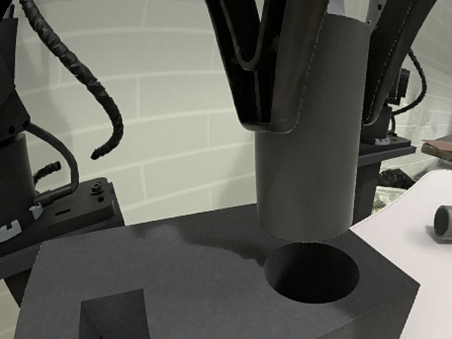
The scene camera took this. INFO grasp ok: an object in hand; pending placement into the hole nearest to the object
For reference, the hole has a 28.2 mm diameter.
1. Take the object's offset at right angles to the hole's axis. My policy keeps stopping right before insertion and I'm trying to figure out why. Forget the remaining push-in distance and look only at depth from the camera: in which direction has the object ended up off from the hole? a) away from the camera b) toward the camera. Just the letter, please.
a

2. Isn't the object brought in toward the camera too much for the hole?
No

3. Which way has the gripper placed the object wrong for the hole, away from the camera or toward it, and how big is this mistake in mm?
Away from the camera, 4 mm.

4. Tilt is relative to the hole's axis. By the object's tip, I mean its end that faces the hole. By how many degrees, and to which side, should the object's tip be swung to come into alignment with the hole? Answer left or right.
4 degrees, left

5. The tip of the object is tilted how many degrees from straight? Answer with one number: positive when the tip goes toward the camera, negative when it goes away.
+2°

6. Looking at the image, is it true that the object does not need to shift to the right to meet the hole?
No

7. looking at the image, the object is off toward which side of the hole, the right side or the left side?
the left side

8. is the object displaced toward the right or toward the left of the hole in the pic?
toward the left
